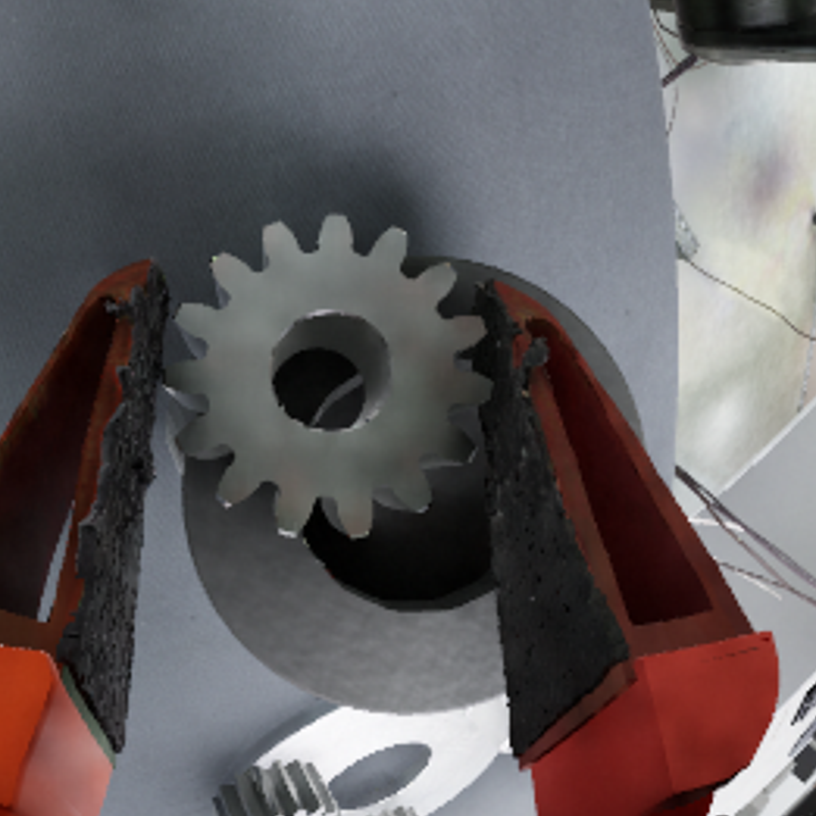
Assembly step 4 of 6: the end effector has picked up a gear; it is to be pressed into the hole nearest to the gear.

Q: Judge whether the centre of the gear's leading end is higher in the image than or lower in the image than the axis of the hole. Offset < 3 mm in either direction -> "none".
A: higher
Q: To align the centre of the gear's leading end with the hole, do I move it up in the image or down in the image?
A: down
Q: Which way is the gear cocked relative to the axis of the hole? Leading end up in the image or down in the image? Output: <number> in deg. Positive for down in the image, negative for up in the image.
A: -2.8
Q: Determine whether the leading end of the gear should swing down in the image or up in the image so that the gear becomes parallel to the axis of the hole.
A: down
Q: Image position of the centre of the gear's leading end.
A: [317, 394]
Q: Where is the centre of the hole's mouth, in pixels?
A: [427, 481]
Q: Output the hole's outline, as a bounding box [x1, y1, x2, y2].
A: [291, 353, 553, 611]
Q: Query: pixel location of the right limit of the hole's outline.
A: [554, 468]
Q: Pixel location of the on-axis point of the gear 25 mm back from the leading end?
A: [331, 370]
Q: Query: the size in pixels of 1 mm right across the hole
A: 6.2
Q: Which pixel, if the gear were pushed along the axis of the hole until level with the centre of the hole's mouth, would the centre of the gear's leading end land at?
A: [317, 398]
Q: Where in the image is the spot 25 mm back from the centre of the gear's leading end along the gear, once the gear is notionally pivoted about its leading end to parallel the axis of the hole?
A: [321, 361]
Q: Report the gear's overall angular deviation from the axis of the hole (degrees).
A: 4.0°
